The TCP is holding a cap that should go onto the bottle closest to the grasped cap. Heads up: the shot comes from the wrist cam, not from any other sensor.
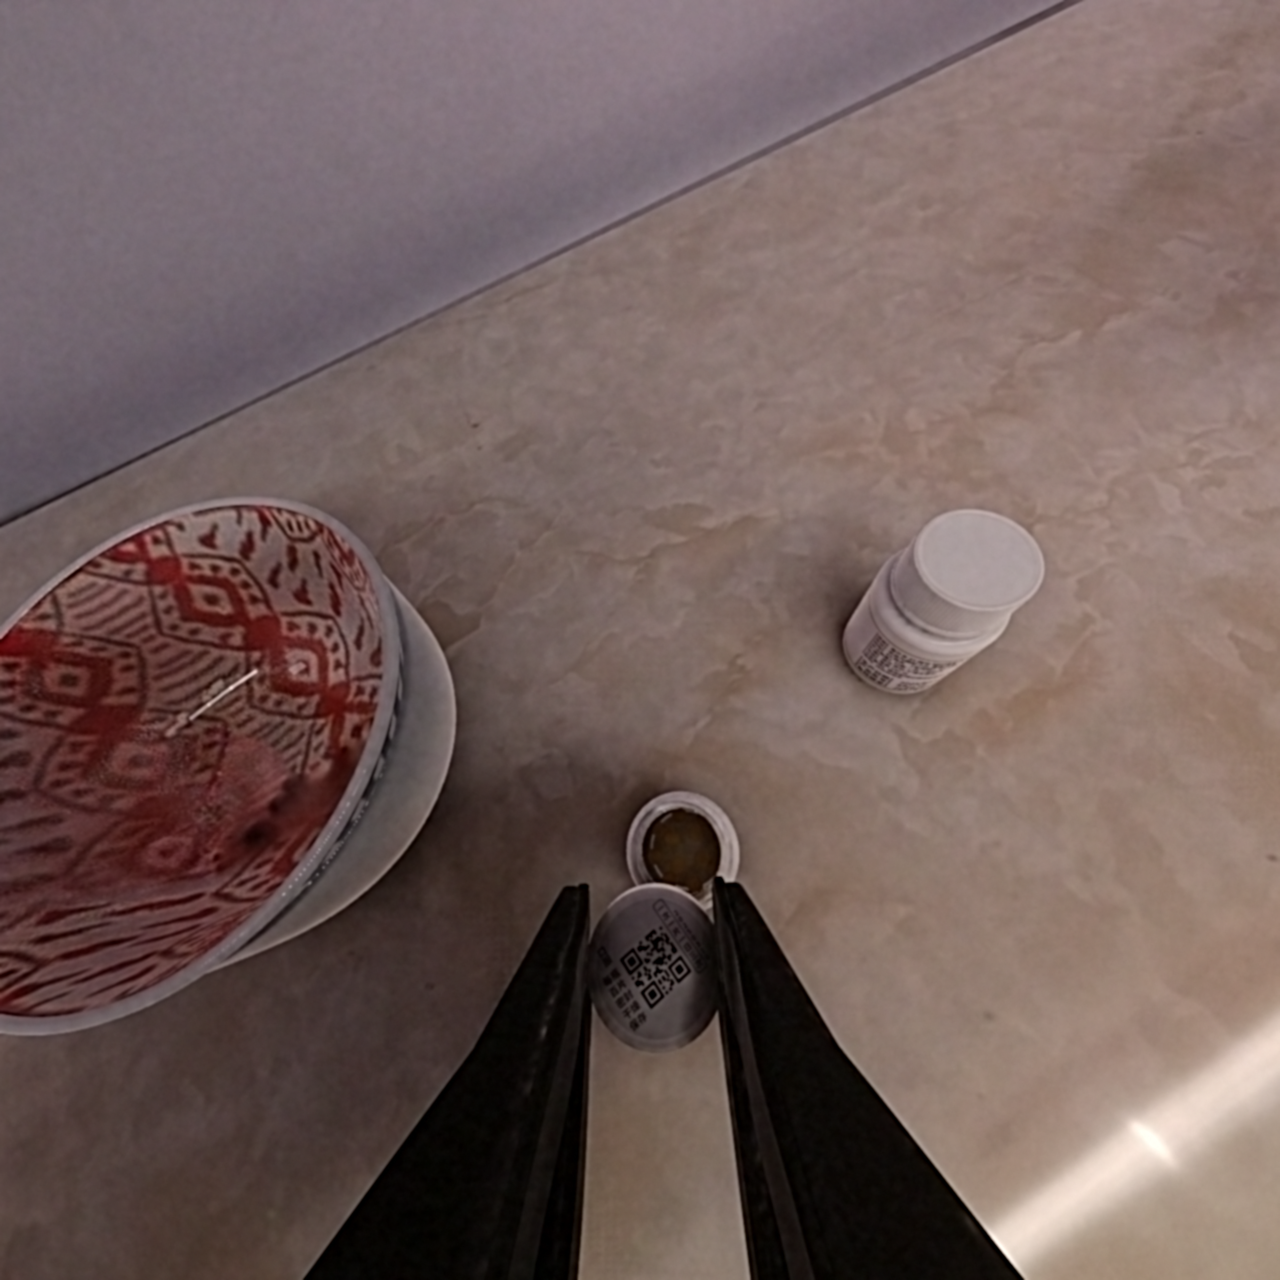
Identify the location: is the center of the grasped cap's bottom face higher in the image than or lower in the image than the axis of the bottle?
lower
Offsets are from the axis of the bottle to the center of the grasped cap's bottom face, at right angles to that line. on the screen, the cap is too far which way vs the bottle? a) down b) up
a
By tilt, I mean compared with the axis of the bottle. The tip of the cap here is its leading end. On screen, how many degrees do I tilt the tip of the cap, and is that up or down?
4°, up
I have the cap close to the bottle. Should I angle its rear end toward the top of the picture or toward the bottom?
Bottom
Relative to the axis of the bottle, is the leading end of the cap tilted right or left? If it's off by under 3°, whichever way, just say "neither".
left
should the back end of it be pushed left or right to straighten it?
left
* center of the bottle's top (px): [678, 851]
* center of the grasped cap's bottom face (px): [656, 956]
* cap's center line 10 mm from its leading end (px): [655, 964]
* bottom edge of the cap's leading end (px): [657, 1038]
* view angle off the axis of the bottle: 4°
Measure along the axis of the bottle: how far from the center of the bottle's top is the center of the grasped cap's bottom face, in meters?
Hard to tell when looking along the axis: about 0.0020 to 0.0150 m. A look from the side would settle it.
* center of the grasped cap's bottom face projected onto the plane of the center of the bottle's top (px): [659, 949]
